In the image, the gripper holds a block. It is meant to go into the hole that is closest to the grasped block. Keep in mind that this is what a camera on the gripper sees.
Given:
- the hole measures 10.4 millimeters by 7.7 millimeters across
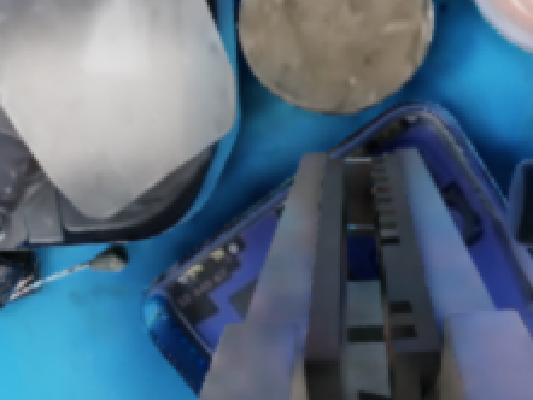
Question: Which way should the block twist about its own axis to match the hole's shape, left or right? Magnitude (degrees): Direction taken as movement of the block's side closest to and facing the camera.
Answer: Hard to tell from this view: somewhere between 17° left and 12° right. I'd look again from closer, or from another side.
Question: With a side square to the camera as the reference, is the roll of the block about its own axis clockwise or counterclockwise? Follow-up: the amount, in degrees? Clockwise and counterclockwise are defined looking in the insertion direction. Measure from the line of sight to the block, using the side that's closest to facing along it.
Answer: Can't tell exactly from this view: somewhere between 0° and 29° counterclockwise. A closer look or another angle would help.
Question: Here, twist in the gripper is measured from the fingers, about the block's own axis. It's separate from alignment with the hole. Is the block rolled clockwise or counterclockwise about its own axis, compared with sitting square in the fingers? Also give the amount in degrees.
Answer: Can't tell exactly from this view: probably between 14° clockwise and 16° counterclockwise. A closer look or another angle would help.
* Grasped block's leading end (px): (363, 234)
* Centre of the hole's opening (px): (368, 334)
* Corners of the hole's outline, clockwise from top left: (339, 327), (397, 324), (400, 341), (337, 343)
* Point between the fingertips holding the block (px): (361, 188)
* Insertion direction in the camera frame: [0.04, 0.98, 0.19]
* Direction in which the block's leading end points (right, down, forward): [0.04, 0.98, 0.18]
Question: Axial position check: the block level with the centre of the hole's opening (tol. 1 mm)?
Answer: No
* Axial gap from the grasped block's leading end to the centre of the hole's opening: 17.3 mm
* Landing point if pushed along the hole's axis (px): (367, 332)
